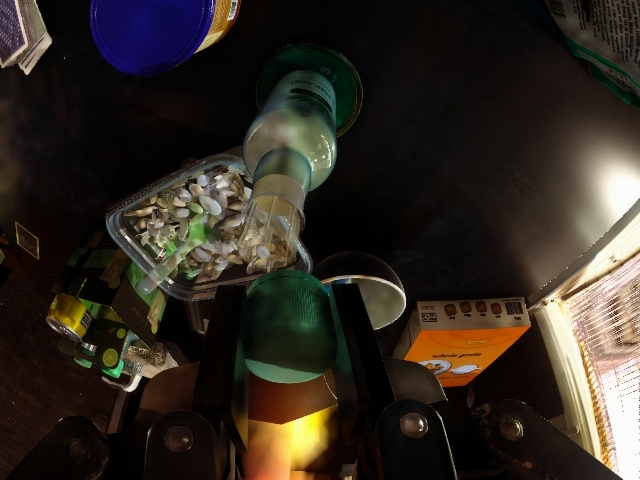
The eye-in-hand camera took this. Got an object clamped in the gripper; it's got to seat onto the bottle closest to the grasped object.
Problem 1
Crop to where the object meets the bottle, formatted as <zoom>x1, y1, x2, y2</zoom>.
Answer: <zoom>180, 220, 390, 430</zoom>
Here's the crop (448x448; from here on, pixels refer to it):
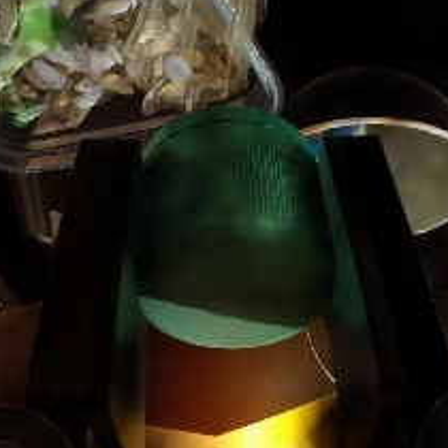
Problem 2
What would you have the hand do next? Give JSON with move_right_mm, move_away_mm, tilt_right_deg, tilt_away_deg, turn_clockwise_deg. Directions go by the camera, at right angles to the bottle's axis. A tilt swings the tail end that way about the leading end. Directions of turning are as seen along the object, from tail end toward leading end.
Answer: {"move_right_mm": -9.6, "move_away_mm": 0.0, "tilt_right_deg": -5, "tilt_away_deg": 16, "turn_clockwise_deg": 0}
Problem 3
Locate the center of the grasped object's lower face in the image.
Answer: (228, 176)
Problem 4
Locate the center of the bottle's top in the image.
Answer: (182, 64)
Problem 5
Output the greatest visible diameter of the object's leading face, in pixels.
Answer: 178 px
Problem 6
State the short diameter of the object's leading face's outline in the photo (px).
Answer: 131 px
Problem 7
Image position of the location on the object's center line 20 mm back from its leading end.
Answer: (234, 289)
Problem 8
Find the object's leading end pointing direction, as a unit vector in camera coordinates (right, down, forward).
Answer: [-0.11, -0.51, 0.86]
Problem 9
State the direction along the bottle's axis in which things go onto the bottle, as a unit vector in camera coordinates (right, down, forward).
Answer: [0.04, -0.71, 0.70]
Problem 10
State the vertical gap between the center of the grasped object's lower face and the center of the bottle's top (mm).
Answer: 19 mm
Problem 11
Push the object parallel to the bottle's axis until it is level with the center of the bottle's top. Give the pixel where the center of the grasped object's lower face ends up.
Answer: (242, 75)
